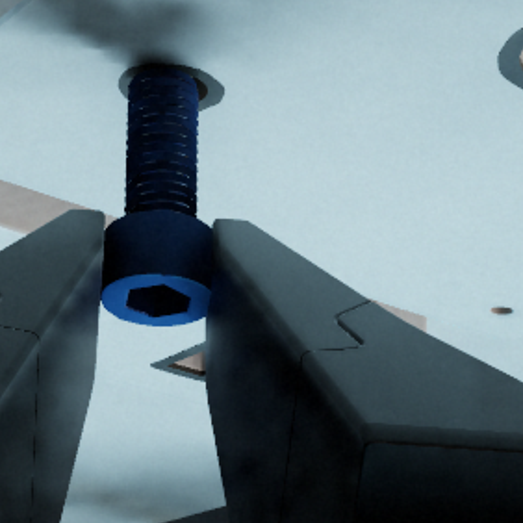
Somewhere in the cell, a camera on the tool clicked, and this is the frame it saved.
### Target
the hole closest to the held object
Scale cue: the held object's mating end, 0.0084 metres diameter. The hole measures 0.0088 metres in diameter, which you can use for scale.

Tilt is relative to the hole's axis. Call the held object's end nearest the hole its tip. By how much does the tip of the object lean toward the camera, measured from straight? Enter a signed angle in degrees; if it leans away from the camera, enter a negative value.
-7°
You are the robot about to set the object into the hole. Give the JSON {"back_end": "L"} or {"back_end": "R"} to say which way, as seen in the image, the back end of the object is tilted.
{"back_end": "R"}
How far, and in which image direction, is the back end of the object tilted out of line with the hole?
3° to the right
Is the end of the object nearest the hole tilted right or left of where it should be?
left
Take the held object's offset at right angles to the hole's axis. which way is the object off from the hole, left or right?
left
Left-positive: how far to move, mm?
-0.9 mm
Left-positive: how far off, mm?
0.9 mm
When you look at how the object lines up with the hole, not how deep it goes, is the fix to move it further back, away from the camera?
Yes
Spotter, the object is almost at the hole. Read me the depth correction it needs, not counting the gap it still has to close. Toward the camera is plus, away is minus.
-3.8 mm
